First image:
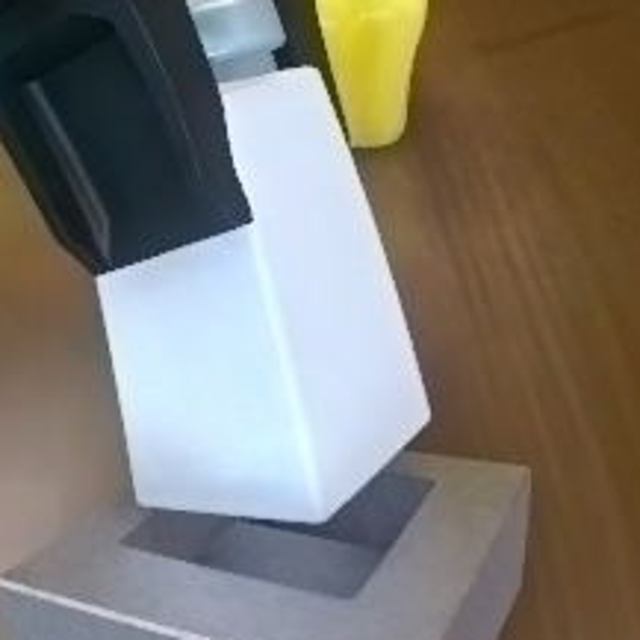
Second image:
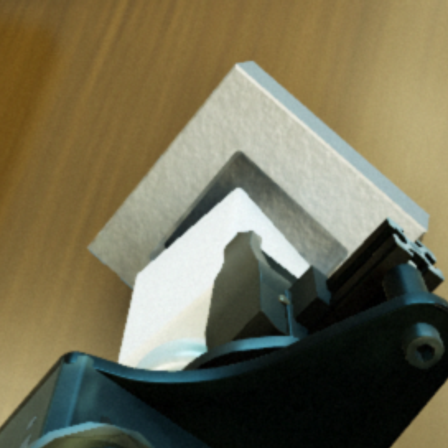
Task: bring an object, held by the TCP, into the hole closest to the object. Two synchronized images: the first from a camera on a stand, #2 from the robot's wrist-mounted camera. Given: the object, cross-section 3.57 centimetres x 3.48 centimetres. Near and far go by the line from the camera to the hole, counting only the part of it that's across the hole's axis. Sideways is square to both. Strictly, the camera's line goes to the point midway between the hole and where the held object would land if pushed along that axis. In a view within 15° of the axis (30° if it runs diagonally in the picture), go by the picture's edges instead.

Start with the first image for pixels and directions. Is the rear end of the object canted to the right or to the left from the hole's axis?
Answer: left
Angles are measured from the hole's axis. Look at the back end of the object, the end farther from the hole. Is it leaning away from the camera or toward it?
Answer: Away
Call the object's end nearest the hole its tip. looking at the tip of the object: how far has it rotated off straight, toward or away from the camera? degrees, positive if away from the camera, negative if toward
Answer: -3°
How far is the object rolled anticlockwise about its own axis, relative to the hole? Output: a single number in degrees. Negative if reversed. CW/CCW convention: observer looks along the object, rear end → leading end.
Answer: -8
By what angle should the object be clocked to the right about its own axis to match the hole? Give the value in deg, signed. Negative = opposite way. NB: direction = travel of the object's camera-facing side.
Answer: 8
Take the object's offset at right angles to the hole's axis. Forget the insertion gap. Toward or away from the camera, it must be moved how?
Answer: Toward the camera
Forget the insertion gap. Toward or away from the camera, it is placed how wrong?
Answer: Too far away from the camera
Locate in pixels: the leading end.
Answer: [287, 465]
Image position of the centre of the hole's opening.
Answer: [284, 512]
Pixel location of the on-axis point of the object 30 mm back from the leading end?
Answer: [240, 272]
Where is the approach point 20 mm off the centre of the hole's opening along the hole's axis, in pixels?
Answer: [280, 382]
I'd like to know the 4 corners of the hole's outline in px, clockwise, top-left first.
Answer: [111, 546], [233, 448], [439, 477], [353, 601]
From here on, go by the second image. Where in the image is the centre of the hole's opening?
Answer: [246, 255]
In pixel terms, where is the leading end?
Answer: [233, 283]
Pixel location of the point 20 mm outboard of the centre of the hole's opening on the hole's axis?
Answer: [228, 274]
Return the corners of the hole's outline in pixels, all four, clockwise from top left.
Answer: [237, 148], [353, 250], [254, 357], [144, 259]
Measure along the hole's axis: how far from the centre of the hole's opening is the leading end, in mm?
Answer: 4.6 mm
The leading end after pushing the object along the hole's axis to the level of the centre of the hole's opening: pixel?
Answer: [237, 278]
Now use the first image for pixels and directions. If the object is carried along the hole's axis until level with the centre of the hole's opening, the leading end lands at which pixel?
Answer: [288, 493]
